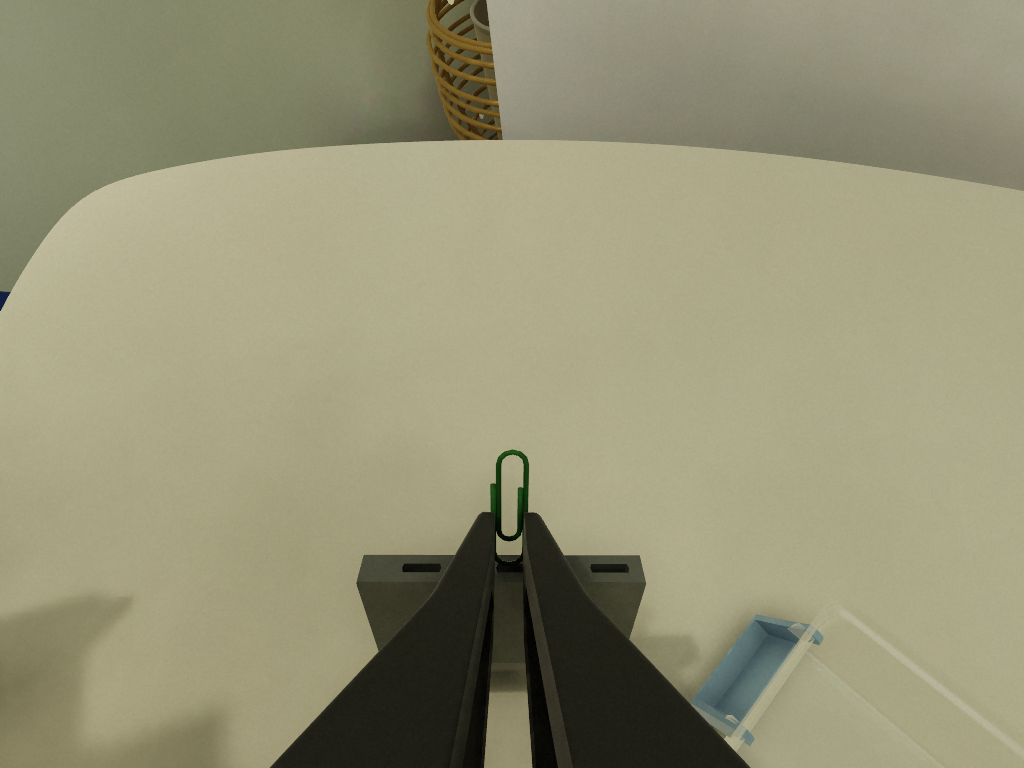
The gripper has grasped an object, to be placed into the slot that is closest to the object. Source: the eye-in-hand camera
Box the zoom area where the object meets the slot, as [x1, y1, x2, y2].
[360, 430, 600, 670]
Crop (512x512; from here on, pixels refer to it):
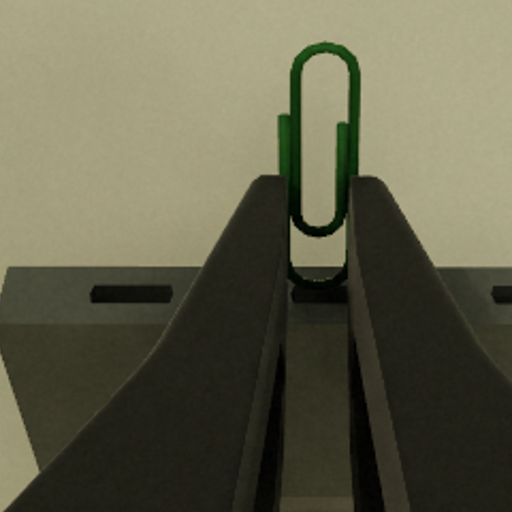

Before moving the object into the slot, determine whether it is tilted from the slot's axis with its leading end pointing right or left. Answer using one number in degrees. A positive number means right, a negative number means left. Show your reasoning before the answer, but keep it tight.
Leading end at (318, 291)
20 mm back along its center line: (319, 125)
If it were straight, that would be at (318, 169)
The difference has a component of 0.7 px left
At about 10.4 px/mm, that's 0.7 / 10.4 = 0.1 mm
Its back end leans asin(0.1 / 20) = 0° that way
Final answer: 0

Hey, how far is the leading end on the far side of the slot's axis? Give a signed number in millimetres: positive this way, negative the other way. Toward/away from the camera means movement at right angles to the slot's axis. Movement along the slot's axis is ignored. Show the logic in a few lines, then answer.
Leading end at (318, 291), slot at (332, 294)
Gap along the axis ≈ 7.3 mm
Pushed straight in, it lands at (317, 329)
Its miss has a component of 35.5 px closer to the camera
Scale that way ≈ 8.23 px/mm
Offset = 35.5 / 8.23 = 4.3 mm
Final answer: -4.3

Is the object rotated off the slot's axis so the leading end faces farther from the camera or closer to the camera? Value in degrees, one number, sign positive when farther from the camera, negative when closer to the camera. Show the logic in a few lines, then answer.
If it were straight, the object would be seen about 33° from end-on
It's seen about 50° from end-on
Its back end leans 50 - 33 = 17° farther from the camera, so its leading end points closer to the camera
Final answer: -17

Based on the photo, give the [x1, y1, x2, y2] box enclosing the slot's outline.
[290, 285, 374, 303]
